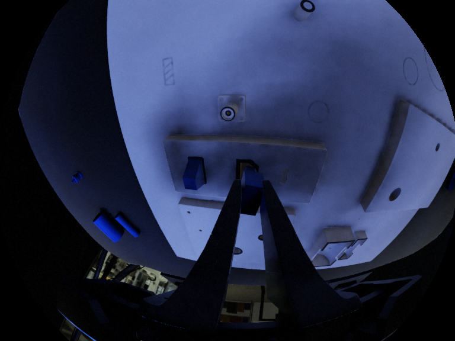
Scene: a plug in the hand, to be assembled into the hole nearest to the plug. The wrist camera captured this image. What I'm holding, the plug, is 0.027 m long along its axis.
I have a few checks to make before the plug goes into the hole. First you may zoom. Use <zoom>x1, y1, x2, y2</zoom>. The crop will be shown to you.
<zoom>200, 140, 300, 240</zoom>
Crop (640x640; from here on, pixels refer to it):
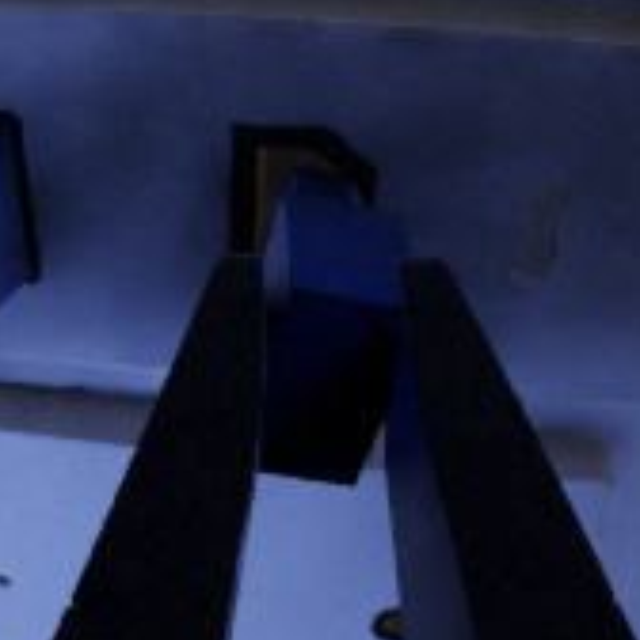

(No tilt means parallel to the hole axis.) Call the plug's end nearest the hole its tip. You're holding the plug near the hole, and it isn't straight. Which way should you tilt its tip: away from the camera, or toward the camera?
toward

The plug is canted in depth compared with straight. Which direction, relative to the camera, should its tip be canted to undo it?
Toward the camera

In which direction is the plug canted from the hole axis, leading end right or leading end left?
Left
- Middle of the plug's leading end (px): (309, 237)
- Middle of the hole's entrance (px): (297, 221)
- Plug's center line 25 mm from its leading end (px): (324, 383)
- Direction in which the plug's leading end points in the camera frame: [0.05, -0.49, 0.87]
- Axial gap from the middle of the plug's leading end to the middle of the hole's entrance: 2.7 mm
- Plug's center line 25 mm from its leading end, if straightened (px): (290, 399)
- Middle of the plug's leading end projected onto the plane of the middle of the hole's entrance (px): (310, 223)
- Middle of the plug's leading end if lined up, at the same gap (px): (295, 235)
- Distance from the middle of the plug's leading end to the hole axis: 1.5 mm
